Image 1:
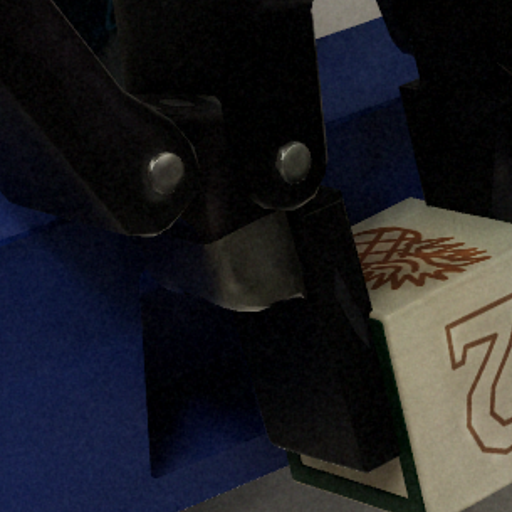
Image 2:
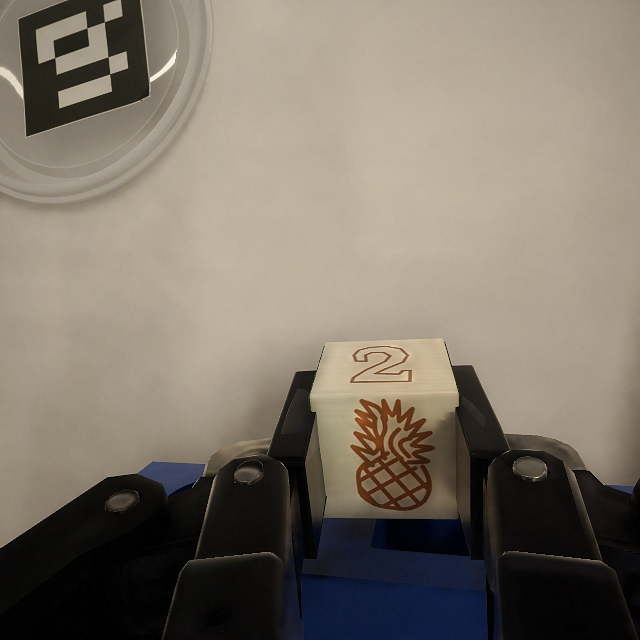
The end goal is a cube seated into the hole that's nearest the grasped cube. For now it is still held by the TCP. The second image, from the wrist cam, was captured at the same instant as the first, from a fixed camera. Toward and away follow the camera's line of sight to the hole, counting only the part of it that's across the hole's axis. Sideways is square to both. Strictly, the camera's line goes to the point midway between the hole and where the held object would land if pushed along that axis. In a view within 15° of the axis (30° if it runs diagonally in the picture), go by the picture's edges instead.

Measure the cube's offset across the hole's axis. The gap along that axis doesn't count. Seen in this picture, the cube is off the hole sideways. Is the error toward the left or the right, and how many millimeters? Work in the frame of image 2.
Toward the left, 12.5 mm
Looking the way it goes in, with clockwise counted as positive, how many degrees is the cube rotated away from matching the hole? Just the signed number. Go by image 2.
-5
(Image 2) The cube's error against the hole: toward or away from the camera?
Away
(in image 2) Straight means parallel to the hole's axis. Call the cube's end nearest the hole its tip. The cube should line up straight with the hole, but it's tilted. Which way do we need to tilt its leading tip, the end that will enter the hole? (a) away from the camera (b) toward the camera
b
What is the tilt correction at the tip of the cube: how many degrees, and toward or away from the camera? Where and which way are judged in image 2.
10° toward the camera
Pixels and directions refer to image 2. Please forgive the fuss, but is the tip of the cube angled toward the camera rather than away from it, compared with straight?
No
